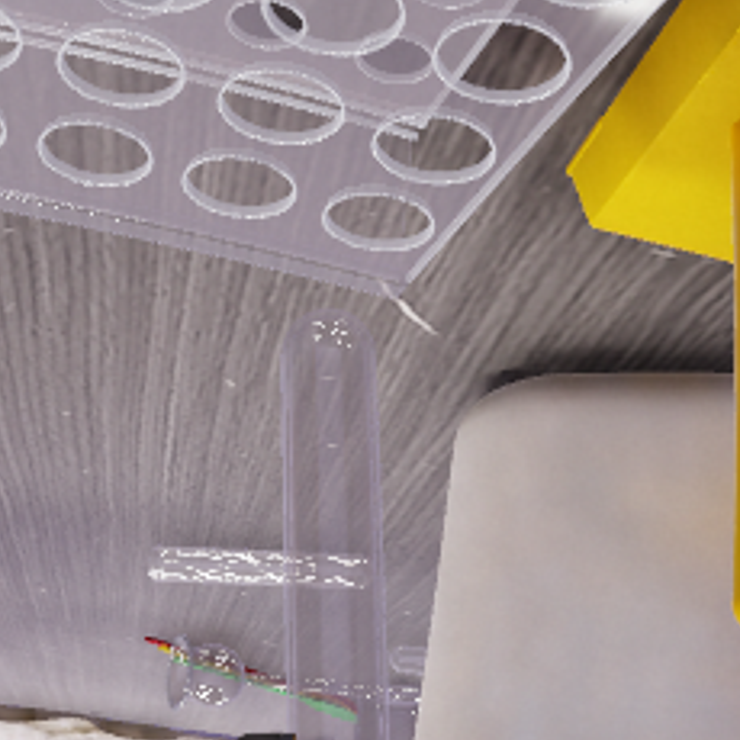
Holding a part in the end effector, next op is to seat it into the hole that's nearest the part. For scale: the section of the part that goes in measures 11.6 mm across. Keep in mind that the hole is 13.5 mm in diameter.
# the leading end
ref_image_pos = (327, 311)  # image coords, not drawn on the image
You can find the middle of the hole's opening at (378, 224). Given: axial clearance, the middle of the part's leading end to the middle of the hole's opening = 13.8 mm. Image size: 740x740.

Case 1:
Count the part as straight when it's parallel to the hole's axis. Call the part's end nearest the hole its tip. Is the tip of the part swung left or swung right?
It's swung left.

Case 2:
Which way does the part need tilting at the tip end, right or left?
Right

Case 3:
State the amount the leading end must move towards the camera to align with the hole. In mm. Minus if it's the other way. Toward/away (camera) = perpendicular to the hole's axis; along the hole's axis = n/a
-0.4

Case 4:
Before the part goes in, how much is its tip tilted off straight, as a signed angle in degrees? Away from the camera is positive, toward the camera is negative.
-4°
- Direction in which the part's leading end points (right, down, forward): [-0.02, -0.99, 0.15]
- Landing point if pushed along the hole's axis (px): (338, 218)
